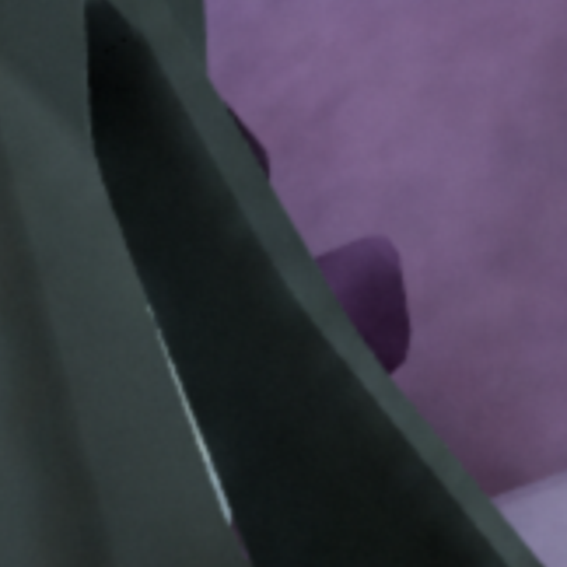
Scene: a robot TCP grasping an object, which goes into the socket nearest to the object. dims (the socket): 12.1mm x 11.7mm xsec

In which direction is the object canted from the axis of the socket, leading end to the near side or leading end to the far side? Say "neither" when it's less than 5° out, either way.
near side
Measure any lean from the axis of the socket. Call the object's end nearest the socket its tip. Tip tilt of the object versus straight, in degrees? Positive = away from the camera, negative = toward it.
-7.7°
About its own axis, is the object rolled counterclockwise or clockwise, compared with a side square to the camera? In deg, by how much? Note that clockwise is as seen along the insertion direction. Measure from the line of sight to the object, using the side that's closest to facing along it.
clockwise, 26.6°
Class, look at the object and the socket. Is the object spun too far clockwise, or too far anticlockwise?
anticlockwise
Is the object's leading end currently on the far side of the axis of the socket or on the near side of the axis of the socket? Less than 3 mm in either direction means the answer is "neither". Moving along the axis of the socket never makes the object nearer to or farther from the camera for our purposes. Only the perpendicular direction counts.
neither
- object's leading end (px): (226, 210)
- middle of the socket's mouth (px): (337, 320)
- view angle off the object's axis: 56.8°
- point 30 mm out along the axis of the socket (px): (93, 92)
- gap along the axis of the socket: 14.3 mm
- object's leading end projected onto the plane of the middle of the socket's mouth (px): (337, 313)
